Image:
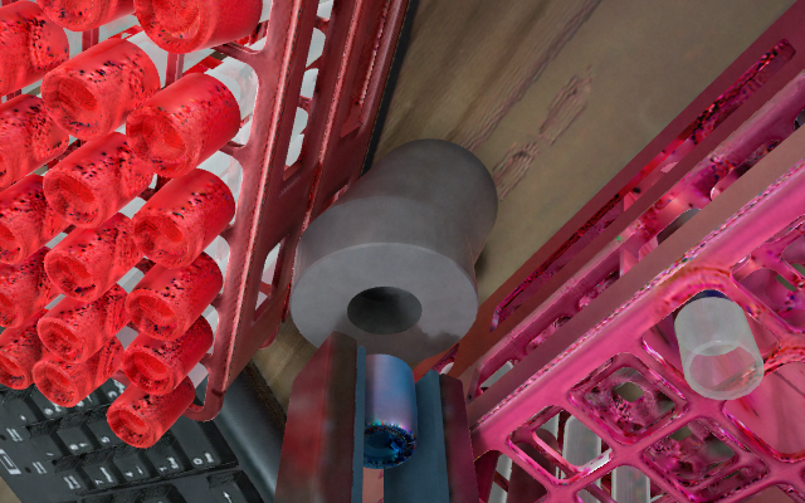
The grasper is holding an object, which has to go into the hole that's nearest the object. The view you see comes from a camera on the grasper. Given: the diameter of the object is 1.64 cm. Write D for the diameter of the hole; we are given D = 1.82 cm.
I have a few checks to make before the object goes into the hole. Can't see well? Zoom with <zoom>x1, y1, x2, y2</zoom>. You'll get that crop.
<zoom>260, 230, 510, 480</zoom>
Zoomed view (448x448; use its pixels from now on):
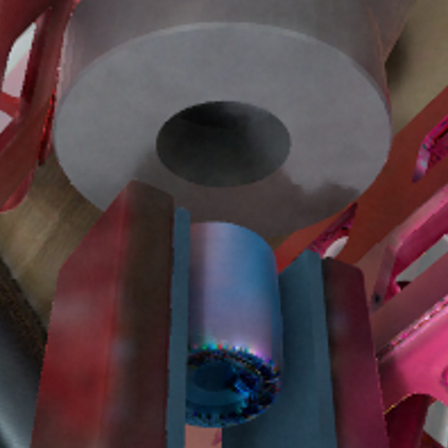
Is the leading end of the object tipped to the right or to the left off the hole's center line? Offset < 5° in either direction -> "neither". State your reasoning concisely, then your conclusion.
Leading end at (210, 268)
10 mm back along its center line: (213, 330)
If it were straight, that would be at (209, 339)
The difference has a component of 3.7 px to the right
At about 8.53 px/mm, that's 3.7 / 8.53 = 0.4 mm
Its back end leans asin(0.4 / 10) = 2° that way, so its leading end points to the left
So: neither
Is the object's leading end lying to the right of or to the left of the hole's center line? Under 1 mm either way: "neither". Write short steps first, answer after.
Leading end at (210, 268), hole at (223, 145)
Gap along the axis ≈ 19.5 mm
Pushed straight in, it lands at (210, 146)
Its miss has a component of 13.4 px to the left
Scale that way ≈ 7.39 px/mm
Offset = 13.4 / 7.39 = 1.8 mm
So: Left
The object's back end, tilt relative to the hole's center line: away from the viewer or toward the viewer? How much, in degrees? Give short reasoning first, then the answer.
If it were straight, the object would be seen about 56° from end-on
It's seen about 46° from end-on
Its back end leans 56 - 46 = 10° toward the viewer, so its leading end points away from the viewer
So: Toward, 10°
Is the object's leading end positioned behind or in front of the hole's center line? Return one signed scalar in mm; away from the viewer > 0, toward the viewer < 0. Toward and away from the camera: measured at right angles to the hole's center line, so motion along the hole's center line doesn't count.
0.2
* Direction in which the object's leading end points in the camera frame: [-0.07, -0.58, 0.81]
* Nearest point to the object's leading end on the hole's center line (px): (224, 267)
